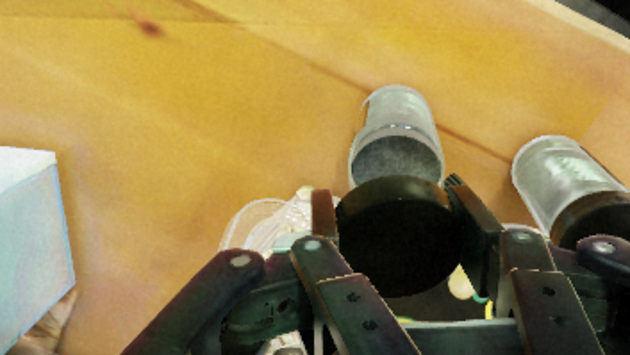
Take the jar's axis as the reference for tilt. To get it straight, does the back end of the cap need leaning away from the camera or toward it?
Toward the camera

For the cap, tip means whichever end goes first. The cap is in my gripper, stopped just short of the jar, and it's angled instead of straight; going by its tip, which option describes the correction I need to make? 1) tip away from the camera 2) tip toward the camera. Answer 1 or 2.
1

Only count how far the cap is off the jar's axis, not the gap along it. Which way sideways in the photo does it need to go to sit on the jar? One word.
right

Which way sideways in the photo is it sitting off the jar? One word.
left

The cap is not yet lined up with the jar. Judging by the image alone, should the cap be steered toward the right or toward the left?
Toward the right

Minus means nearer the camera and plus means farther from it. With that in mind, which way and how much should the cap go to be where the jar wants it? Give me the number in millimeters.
-3.4 mm

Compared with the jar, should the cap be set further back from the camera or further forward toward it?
Further forward

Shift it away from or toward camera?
Toward

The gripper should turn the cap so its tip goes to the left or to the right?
So the tip goes to the right.
